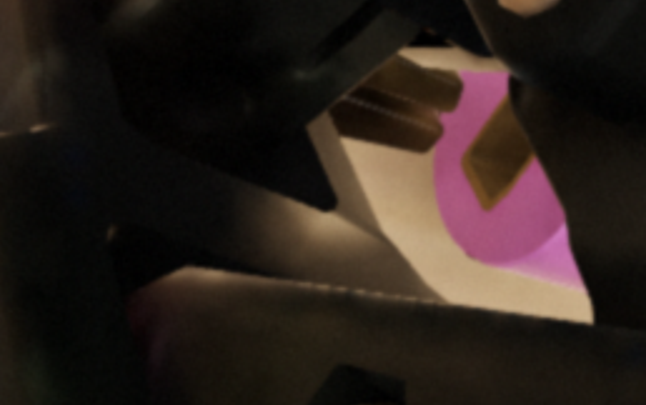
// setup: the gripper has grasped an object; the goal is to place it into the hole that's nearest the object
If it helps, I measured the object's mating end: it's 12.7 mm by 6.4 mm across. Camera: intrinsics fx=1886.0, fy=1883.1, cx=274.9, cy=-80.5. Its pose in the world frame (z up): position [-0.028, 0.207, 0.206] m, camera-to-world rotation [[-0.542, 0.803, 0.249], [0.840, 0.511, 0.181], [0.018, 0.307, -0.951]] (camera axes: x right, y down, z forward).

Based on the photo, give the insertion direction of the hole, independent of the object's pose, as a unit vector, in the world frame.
[-0.09, 0.94, -0.34]

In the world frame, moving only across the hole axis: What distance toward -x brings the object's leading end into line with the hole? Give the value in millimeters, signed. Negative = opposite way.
1

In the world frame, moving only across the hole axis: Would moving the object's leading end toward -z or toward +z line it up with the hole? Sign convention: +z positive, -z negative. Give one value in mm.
1

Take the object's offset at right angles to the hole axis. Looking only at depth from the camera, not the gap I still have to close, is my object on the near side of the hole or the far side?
It's on the far side.

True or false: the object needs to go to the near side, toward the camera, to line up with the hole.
True
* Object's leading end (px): (443, 108)
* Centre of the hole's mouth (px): (516, 130)
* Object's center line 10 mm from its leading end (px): (364, 81)
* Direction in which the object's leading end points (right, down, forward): [0.83, 0.31, 0.46]
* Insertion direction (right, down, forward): [0.83, 0.30, 0.47]
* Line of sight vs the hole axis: 53°
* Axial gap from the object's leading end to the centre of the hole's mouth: 9 mm
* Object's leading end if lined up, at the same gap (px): (449, 108)
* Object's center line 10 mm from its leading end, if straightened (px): (364, 82)
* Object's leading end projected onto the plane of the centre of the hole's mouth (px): (511, 129)
